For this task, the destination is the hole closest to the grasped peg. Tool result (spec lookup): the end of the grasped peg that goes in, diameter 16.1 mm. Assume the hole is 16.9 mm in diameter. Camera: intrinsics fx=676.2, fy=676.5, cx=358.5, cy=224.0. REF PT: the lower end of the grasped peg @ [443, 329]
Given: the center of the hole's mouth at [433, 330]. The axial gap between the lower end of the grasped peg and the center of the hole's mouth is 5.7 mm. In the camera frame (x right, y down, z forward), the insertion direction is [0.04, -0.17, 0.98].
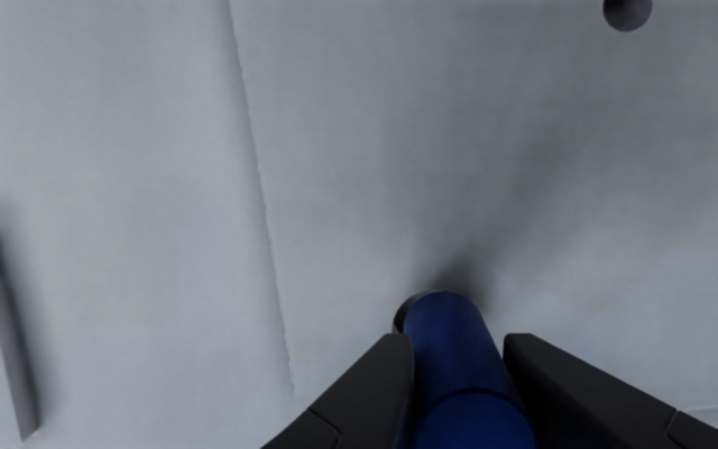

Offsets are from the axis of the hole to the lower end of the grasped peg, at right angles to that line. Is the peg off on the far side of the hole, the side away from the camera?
No
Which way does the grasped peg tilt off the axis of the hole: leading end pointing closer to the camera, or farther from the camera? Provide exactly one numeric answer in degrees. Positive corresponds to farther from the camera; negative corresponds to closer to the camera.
1
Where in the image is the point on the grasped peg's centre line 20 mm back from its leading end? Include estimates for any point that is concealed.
[453, 365]
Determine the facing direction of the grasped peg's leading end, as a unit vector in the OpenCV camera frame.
[0.04, -0.15, 0.99]
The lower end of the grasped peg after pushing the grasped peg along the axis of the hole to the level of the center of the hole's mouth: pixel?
[441, 320]
